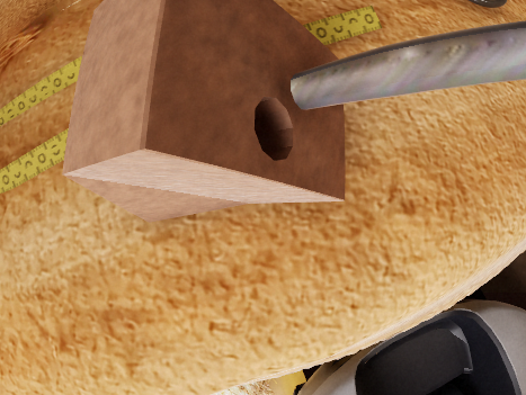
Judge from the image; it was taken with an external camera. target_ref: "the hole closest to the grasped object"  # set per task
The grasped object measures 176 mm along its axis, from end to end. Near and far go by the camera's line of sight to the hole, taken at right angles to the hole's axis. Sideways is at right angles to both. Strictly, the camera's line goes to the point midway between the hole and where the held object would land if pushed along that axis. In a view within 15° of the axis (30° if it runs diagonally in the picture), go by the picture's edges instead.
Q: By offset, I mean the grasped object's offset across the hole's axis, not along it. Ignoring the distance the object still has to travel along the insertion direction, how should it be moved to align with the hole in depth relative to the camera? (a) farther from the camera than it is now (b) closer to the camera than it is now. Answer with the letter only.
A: b

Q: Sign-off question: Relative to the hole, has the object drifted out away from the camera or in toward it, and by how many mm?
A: Out away from the camera, 9.5 mm

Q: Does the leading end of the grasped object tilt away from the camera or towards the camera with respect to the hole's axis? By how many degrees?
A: 0.2 degrees towards

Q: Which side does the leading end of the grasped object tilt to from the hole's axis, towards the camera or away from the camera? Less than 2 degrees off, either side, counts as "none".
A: none

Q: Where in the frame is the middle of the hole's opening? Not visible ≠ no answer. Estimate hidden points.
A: (275, 128)

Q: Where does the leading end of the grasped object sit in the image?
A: (300, 92)

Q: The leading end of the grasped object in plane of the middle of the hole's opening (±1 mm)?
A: No

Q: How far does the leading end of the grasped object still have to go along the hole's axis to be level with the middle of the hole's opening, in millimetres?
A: 4.2 mm

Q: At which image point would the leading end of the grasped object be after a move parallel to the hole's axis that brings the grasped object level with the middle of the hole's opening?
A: (287, 95)

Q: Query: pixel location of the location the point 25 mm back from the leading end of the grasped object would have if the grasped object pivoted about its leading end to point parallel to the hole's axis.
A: (392, 72)

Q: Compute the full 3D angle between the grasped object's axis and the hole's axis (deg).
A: 0.6
